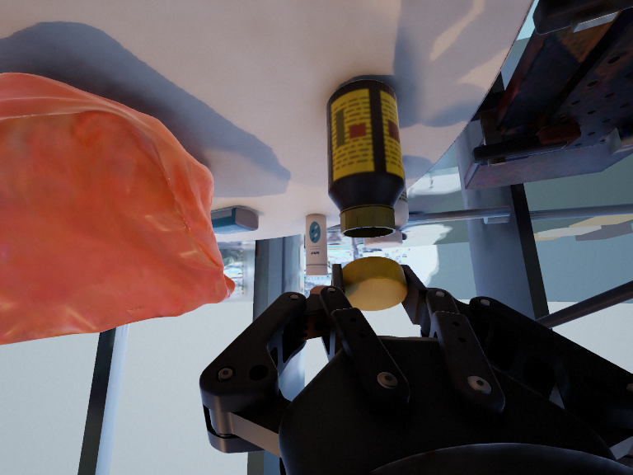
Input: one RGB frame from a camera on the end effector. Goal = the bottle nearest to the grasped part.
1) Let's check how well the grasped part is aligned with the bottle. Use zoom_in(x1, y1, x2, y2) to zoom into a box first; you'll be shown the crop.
zoom_in(310, 190, 420, 300)
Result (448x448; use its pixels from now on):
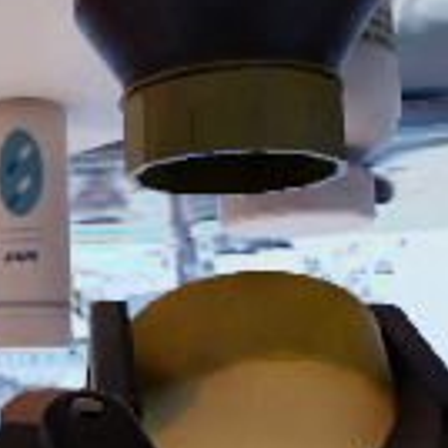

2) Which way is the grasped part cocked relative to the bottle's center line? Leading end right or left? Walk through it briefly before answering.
Leading end at (245, 344)
10 mm back along its center line: (252, 397)
If it were straight, that would be at (248, 407)
The difference has a component of 4.2 px right
At about 6.43 px/mm, that's 4.2 / 6.43 = 0.7 mm
Its back end leans asin(0.7 / 10) = 4° that way, so its leading end points left
So: Left

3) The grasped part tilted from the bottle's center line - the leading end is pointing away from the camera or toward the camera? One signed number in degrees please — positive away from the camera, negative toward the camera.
+31

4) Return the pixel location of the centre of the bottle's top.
(234, 176)

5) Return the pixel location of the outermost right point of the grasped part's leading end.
(377, 334)

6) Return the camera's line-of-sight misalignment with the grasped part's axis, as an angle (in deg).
56

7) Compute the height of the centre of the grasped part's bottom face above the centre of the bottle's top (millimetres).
27.3

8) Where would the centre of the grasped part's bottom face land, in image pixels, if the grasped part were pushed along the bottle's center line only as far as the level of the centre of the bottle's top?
(235, 181)
